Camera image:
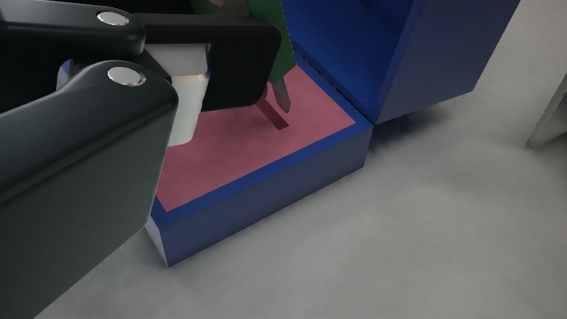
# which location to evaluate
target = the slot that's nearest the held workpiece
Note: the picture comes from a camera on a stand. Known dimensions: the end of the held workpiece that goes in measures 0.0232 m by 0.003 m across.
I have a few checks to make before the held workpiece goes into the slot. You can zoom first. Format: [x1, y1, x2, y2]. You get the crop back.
[150, 0, 360, 210]
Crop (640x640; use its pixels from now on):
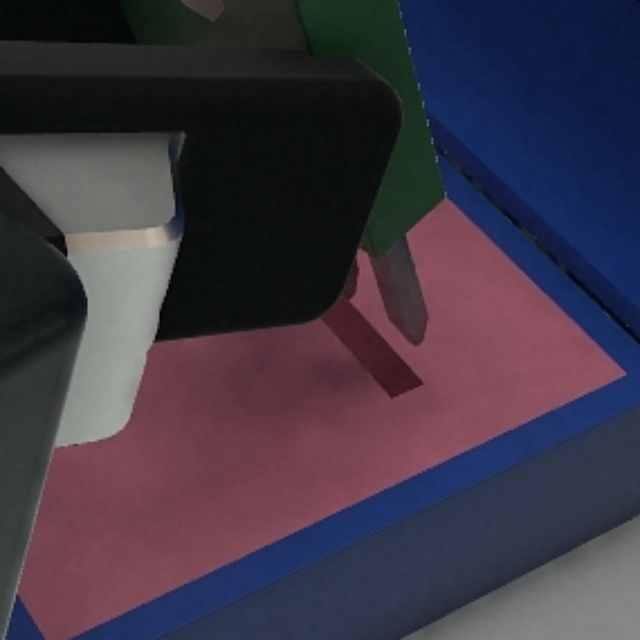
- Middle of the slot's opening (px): (342, 318)
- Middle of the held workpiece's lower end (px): (348, 294)
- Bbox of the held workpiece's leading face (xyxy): [273, 241, 428, 351]
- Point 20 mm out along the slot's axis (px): (345, 163)
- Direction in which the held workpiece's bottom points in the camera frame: [0.19, 0.53, 0.82]
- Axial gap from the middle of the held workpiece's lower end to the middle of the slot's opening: 3.2 mm
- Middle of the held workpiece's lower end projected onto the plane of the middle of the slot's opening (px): (348, 317)
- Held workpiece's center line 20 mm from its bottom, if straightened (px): (352, 135)
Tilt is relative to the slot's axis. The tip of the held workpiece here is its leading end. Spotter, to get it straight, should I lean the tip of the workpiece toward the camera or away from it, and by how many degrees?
Toward the camera, 8°
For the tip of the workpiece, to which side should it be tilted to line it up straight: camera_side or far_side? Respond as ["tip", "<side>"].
["tip", "camera_side"]
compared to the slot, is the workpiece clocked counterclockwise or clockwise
counterclockwise
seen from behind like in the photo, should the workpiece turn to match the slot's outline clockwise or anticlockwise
clockwise
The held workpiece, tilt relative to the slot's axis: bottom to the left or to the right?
Right
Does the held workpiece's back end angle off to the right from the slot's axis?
No
